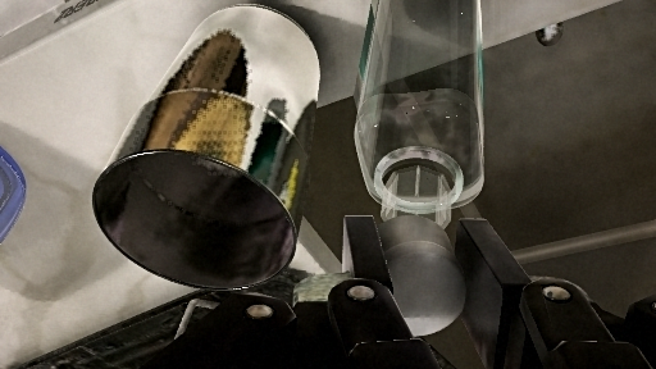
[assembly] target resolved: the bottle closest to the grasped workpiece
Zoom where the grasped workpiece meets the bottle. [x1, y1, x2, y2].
[300, 149, 520, 369]
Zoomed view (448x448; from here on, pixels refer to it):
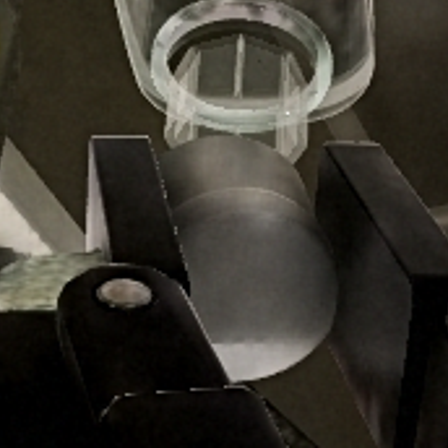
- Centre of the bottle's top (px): (235, 142)
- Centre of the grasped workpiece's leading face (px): (215, 215)
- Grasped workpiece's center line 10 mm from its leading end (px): (229, 259)
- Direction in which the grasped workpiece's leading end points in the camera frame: [-0.06, -0.43, 0.90]
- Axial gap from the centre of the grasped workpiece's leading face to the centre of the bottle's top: 10.0 mm
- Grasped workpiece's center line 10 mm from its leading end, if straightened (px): (210, 279)
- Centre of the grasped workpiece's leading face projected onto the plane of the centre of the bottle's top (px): (220, 155)
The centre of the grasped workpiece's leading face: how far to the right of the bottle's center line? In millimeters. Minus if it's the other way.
-1.7
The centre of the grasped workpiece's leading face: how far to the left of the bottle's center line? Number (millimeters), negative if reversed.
1.7
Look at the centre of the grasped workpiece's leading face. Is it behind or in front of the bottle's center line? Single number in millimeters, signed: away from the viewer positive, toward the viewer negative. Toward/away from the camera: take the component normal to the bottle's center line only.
2.8
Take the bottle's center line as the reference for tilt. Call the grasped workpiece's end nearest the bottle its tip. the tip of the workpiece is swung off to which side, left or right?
left
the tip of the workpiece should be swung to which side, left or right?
right
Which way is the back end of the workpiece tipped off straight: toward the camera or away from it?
The back end is tipped toward the camera.
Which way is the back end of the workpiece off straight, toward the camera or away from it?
Toward the camera, by 20°.
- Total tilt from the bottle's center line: 23 deg
